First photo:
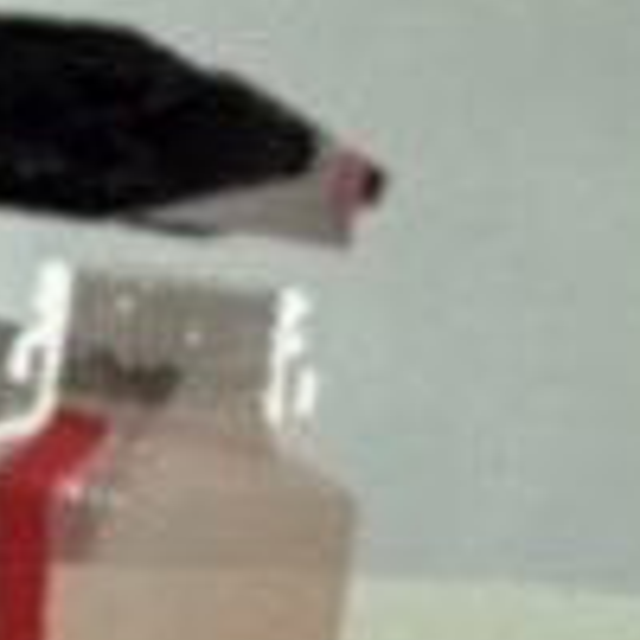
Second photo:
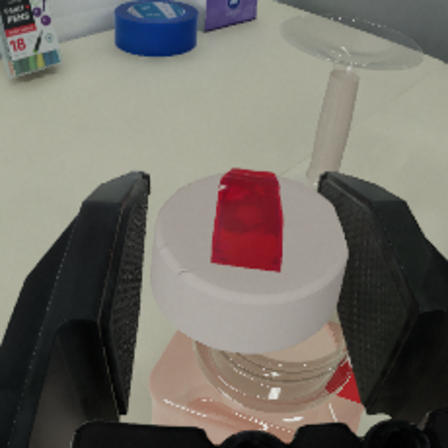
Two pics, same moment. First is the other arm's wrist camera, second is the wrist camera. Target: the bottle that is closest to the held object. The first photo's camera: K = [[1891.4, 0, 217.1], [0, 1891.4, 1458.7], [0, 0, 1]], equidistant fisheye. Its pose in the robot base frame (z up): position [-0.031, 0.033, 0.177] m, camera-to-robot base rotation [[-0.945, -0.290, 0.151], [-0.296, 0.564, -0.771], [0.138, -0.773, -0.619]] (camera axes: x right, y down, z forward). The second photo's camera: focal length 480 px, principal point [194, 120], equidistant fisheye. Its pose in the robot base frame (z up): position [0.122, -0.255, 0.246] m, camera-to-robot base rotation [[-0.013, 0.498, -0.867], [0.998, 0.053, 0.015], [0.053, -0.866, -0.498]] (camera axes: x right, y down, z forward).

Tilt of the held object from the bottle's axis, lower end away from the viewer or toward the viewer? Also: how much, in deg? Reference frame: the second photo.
toward, 1°

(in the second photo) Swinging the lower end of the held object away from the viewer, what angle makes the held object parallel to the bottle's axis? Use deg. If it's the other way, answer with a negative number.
1

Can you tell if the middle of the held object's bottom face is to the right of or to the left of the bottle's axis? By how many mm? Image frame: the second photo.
left, 10.3 mm

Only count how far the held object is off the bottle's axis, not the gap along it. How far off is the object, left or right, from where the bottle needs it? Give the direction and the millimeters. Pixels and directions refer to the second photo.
10.3 mm left
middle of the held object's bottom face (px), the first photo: [211, 228]
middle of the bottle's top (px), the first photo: [177, 278]
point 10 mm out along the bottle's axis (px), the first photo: [187, 211]
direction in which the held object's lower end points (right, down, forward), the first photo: [-0.16, 0.78, 0.60]
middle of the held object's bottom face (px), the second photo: [246, 275]
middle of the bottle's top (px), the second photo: [289, 300]
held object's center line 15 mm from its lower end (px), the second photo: [254, 222]
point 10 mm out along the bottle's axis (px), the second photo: [297, 271]
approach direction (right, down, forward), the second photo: [-0.05, 0.87, 0.50]
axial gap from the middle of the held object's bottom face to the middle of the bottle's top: 7.7 mm
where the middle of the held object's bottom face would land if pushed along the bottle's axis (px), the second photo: [242, 298]
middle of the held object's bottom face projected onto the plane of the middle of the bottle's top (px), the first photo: [204, 278]

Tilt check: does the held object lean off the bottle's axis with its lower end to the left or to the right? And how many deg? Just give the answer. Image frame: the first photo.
left, 1°

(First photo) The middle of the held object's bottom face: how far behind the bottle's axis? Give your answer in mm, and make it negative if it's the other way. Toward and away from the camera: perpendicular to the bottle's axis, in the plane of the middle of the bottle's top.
9.8

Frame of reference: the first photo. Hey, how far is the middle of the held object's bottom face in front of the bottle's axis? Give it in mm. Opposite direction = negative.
-9.8
